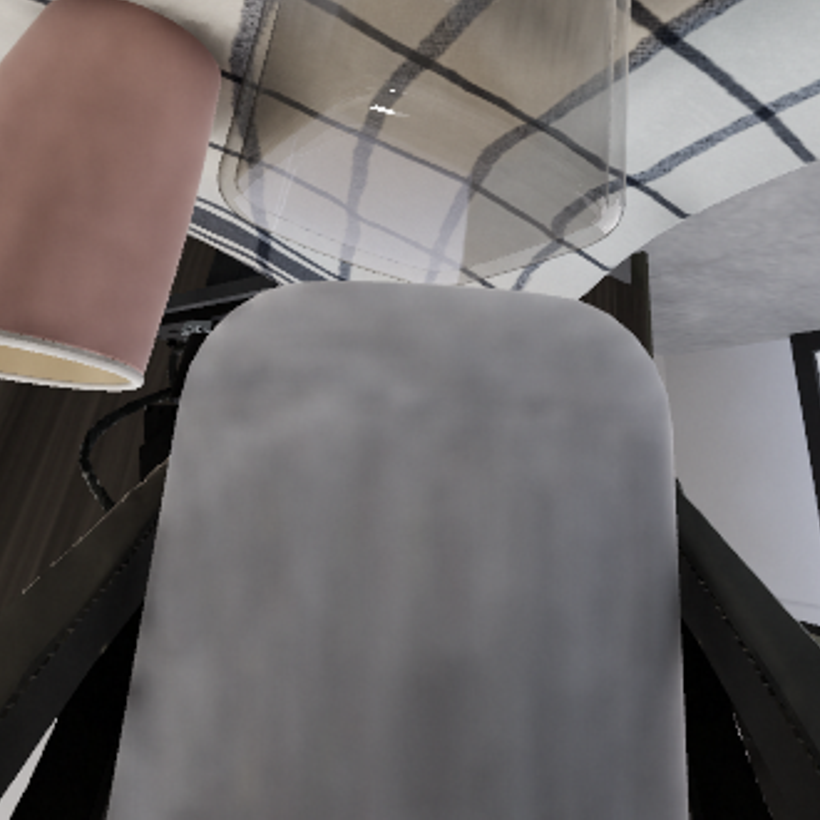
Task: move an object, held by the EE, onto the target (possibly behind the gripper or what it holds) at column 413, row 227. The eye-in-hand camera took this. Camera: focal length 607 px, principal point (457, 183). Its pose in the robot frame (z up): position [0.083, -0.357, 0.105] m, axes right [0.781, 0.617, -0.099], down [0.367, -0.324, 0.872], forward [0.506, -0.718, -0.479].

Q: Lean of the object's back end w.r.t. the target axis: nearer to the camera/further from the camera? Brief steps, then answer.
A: If it were straight, the object would be seen about 71° from end-on
It's seen about 88° from end-on
Its back end leans 88 - 71 = 17° further from the camera, so its leading end points nearer to the camera
=> Further
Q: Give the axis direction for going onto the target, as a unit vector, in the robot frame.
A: [0.00, 0.00, -1.00]
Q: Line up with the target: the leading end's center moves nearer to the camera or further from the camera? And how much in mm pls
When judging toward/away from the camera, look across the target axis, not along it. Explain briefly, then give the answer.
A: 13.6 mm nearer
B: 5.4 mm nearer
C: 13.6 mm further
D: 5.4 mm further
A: Leading end at (436, 289), target at (413, 227)
Gap along the axis ≈ 12.1 mm
Pushed straight on, it lands at (445, 217)
Its miss has a component of 13.9 px nearer to the camera
Scale that way ≈ 2.57 px/mm
Offset = 13.9 / 2.57 = 5.4 mm
=> D
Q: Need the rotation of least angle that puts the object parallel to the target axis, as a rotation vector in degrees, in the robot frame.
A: [-12, -12, 0]
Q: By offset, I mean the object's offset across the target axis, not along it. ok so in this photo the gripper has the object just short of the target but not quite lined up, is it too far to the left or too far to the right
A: too far to the right
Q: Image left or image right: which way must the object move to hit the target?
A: Image left
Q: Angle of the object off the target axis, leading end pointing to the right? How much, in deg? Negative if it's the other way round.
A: -4
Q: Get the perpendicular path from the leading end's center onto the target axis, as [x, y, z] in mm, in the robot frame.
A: [-1.2, -7.2, 0.0]
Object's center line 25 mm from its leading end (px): (424, 469)
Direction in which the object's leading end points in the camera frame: [0.06, -0.97, 0.21]
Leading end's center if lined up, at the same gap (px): (403, 296)
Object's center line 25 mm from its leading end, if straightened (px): (414, 473)
